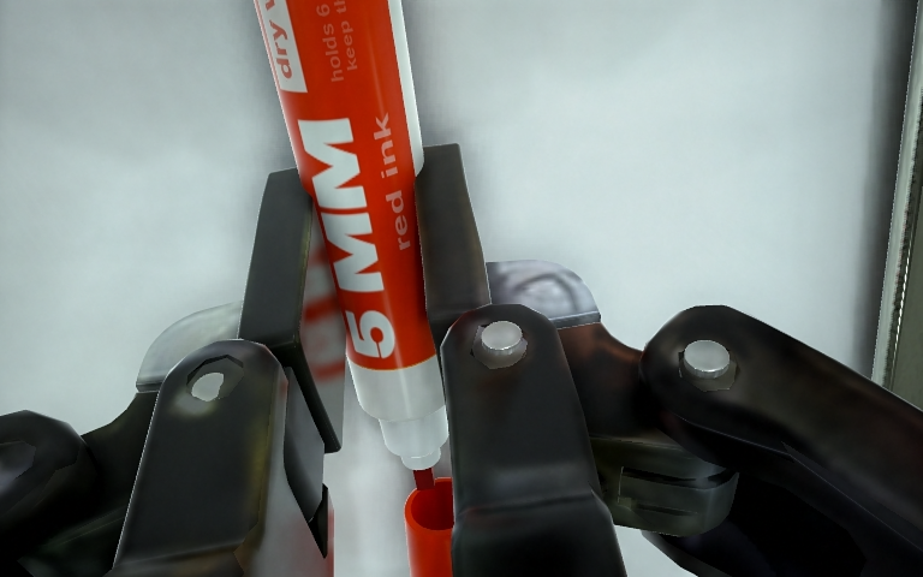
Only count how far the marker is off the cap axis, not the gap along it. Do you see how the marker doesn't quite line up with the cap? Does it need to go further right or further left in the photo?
It needs to go further right.
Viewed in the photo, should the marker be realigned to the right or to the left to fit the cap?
Right
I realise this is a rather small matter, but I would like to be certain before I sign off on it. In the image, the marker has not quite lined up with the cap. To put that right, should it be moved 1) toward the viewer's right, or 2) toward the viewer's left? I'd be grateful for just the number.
1
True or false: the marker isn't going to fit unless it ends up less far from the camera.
False
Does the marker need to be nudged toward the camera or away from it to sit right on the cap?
Away from it
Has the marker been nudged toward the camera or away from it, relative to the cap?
Toward it
